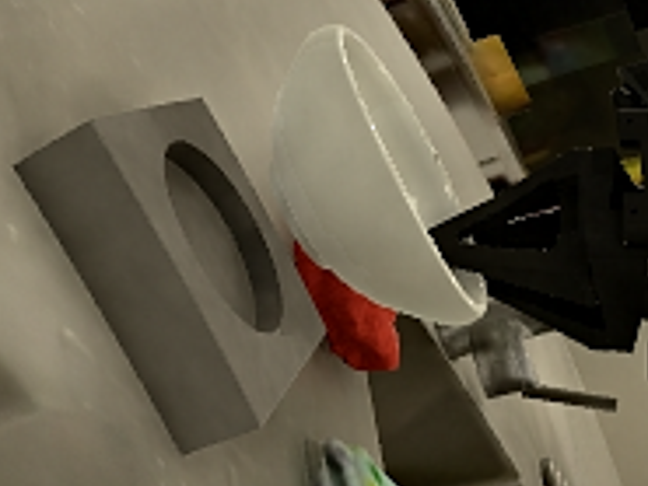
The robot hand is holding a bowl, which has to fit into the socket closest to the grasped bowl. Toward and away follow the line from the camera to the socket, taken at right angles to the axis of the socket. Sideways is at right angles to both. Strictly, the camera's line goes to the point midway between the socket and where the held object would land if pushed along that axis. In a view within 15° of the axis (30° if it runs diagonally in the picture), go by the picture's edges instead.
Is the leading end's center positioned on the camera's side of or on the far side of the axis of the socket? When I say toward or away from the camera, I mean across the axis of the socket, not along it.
far side

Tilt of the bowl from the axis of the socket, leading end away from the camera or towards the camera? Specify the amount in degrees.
1.2° away

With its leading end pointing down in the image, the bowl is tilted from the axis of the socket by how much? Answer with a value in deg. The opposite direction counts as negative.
0.9
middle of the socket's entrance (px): (227, 235)
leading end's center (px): (301, 213)
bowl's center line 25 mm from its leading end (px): (358, 190)
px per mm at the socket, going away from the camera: 0.8
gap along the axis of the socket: 24.6 mm
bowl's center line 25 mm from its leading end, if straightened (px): (359, 190)
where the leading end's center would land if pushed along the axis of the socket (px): (246, 236)
